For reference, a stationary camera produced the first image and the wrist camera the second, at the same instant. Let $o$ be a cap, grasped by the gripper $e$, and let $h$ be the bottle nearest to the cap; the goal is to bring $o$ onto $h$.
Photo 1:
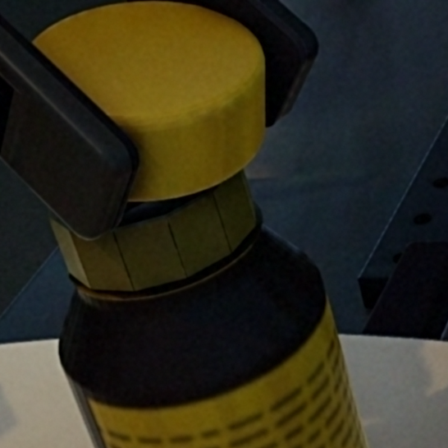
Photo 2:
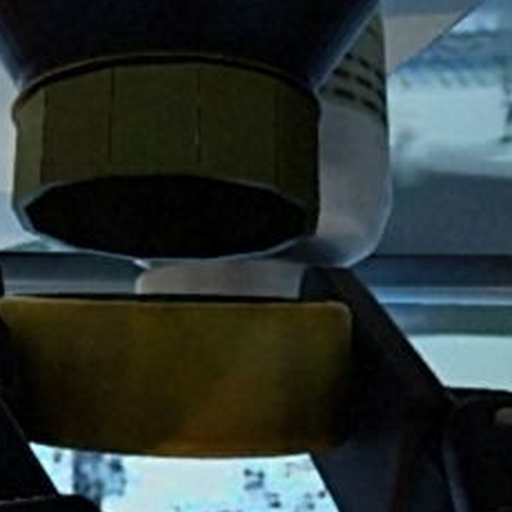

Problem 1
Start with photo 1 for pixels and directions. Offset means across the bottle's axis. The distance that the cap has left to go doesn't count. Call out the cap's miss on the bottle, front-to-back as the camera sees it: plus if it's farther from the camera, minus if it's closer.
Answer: -2.0 mm
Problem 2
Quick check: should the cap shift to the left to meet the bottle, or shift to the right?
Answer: It should shift to the left.
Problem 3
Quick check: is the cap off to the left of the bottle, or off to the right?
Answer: It's off to the right.
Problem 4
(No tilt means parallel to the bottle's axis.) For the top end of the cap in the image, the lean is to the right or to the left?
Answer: right
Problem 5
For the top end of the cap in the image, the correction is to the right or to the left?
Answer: left
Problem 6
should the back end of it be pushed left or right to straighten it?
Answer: left
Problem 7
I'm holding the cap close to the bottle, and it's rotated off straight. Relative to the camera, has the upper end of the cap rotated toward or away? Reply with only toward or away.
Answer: toward
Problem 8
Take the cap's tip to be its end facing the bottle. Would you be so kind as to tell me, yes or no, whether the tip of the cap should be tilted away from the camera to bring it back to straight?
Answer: No
